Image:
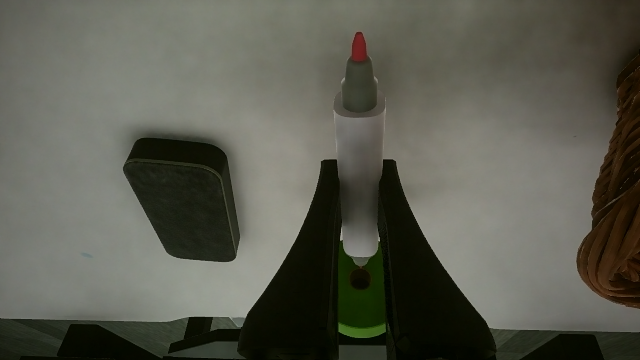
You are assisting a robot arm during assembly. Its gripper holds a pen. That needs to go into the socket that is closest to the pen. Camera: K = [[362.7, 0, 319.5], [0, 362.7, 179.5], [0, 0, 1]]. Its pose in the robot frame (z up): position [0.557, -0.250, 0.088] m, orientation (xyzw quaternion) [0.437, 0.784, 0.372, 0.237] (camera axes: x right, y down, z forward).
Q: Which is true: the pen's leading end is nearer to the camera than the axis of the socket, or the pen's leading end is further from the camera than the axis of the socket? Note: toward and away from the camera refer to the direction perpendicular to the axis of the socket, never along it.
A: Further
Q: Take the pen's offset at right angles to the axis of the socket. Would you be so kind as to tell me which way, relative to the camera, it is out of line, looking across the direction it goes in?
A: Away from the camera
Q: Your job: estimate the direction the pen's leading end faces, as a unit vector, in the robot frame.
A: [0.81, 0.58, 0.10]
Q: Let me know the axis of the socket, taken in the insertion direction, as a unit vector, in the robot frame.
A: [0.82, 0.58, 0.00]
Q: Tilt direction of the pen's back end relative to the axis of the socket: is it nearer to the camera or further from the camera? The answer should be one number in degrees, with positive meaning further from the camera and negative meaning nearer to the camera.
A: 6
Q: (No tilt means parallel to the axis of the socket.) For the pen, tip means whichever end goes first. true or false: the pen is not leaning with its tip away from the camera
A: true
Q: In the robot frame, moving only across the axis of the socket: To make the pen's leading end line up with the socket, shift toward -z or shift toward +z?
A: +z
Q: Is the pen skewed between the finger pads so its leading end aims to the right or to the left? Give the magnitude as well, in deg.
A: 0°
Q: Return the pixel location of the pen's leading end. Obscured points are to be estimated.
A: (360, 268)
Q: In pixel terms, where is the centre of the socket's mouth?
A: (360, 278)
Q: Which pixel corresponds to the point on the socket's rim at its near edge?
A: (360, 289)
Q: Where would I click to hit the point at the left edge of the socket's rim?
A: (349, 278)
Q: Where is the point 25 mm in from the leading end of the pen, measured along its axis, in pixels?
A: (360, 240)
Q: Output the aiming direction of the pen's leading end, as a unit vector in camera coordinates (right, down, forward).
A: [0.08, 0.69, 0.72]
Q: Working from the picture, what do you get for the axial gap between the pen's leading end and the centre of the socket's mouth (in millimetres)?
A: 9
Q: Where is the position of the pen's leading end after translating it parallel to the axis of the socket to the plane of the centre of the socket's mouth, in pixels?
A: (360, 275)
